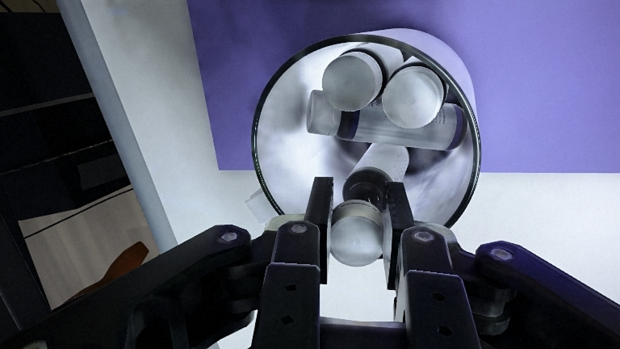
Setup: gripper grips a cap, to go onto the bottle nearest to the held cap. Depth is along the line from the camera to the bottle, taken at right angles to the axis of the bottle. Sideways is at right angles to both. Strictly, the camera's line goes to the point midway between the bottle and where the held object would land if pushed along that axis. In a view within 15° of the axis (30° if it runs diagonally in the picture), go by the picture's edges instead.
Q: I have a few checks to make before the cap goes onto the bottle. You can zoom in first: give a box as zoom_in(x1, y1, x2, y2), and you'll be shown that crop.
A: zoom_in(310, 160, 410, 260)
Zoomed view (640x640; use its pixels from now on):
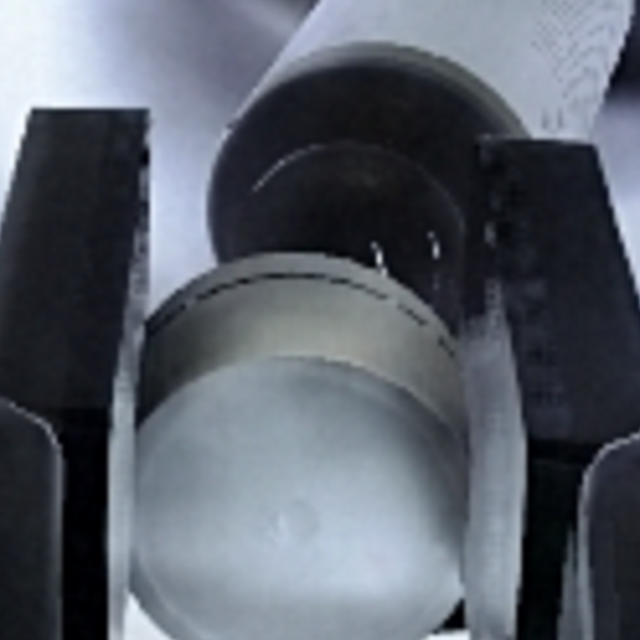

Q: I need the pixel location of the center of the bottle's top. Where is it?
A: (339, 277)

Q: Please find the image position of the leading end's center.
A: (292, 414)

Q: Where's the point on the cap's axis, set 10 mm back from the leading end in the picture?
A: (294, 495)

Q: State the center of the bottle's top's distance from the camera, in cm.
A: 17.9 cm

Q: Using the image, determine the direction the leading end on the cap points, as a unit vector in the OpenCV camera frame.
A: [0.10, -0.35, 0.93]

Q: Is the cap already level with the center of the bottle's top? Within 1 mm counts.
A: No

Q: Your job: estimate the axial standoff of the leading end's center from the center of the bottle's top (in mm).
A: 21.3

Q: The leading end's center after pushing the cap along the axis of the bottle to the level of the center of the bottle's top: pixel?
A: (365, 275)

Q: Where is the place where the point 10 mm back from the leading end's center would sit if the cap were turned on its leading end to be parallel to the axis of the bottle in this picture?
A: (252, 492)

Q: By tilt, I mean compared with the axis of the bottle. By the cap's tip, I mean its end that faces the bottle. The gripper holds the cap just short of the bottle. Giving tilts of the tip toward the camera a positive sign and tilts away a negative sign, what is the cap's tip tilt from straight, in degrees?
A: -6°

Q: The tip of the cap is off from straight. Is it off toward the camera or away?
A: away

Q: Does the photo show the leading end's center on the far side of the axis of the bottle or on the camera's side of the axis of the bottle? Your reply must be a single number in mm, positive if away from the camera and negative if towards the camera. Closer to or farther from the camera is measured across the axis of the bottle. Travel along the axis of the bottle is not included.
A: -1.1

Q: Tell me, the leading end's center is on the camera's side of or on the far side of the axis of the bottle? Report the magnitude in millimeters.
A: 1.1 mm to the camera's side
